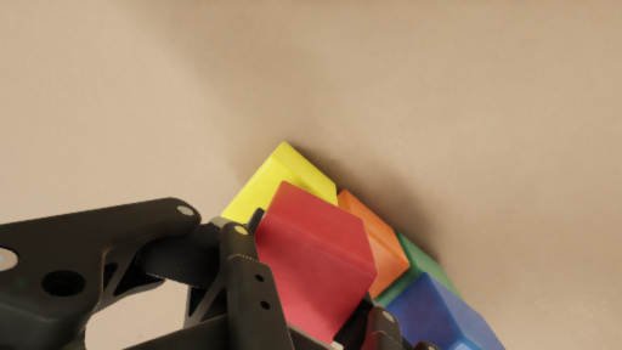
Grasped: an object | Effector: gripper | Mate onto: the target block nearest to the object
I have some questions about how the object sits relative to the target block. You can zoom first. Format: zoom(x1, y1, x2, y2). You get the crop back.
zoom(110, 30, 430, 350)
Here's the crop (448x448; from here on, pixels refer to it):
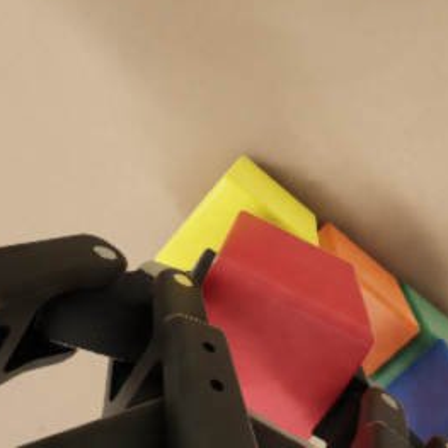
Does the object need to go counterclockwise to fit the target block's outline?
No
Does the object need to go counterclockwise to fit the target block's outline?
No
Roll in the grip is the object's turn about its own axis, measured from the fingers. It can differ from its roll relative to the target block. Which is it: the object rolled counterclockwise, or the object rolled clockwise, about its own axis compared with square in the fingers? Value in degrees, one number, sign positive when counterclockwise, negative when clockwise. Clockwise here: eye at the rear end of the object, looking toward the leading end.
6
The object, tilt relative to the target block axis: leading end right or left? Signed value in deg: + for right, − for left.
0
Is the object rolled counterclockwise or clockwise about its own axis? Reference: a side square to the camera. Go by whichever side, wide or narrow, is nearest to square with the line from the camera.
clockwise
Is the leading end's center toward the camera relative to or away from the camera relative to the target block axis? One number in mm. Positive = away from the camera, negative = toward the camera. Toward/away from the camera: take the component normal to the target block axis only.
5.9
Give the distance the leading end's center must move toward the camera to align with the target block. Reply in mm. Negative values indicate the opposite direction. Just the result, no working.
5.9
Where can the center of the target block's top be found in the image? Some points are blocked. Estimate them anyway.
[235, 257]
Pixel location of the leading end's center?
[270, 287]
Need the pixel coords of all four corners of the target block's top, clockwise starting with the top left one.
[225, 173], [320, 252], [243, 332], [152, 261]
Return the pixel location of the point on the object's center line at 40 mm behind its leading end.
[260, 349]
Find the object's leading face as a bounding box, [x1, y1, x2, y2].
[189, 207, 355, 359]
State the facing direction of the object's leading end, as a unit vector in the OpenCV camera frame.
[0.05, -0.27, 0.96]
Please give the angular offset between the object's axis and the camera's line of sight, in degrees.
28°
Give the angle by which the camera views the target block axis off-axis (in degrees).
25°
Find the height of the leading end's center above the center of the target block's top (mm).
6.2 mm
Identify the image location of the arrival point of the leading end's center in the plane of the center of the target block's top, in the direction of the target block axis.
[271, 280]
